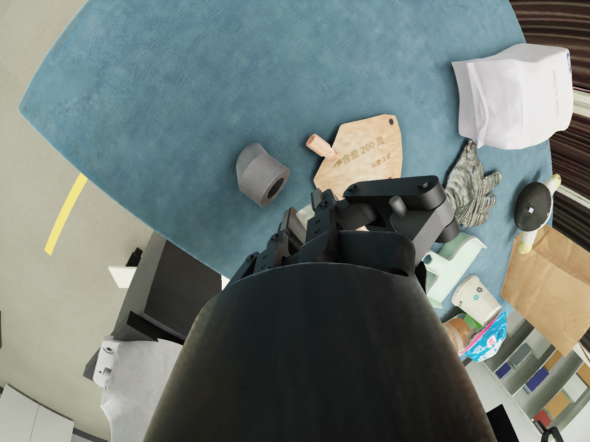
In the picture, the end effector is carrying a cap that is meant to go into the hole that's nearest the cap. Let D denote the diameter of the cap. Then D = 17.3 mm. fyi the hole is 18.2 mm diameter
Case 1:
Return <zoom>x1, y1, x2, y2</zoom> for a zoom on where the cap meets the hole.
<zoom>240, 140, 340, 240</zoom>
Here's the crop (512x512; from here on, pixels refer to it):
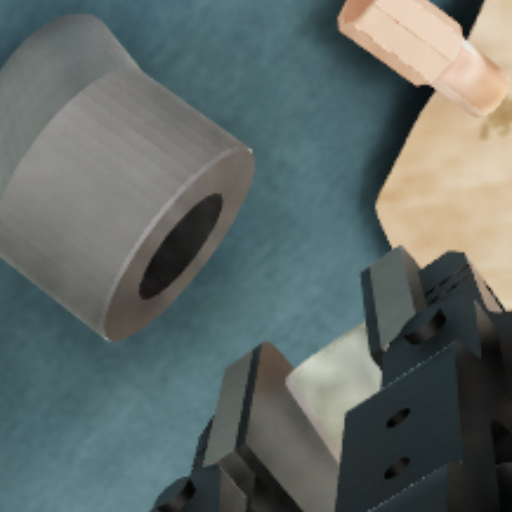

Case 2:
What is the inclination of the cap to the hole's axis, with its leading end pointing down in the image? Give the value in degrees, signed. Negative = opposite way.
-19

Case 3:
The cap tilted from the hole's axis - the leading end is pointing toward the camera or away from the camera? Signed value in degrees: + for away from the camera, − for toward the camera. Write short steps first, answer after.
If it were straight, the cap would be seen about 82° from end-on
It's seen about 86° from end-on
Its tail end leans 86 - 82 = 4° away from the camera, so its leading end points toward the camera
=> -4

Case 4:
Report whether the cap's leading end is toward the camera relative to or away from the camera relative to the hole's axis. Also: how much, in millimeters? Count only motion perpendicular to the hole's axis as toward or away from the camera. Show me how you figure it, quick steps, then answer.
Leading end at [335, 344], hole at [181, 247]
Gap along the axis ≈ 25.6 mm
Pushed straight in, it lands at [190, 235]
Its miss has a component of 0.5 px away from the camera
Scale that way ≈ 1.91 px/mm
Offset = 0.5 / 1.91 = 0.3 mm
=> Away, 0.3 mm

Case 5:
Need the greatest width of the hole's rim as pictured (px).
131 px

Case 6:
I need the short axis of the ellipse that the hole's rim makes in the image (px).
35 px

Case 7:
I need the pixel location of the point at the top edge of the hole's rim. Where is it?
[221, 194]

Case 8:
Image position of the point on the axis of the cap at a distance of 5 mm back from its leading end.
[355, 375]

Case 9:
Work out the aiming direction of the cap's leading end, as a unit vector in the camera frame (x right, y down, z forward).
[-0.55, -0.83, 0.05]

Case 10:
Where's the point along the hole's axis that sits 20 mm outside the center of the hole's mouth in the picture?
[293, 331]
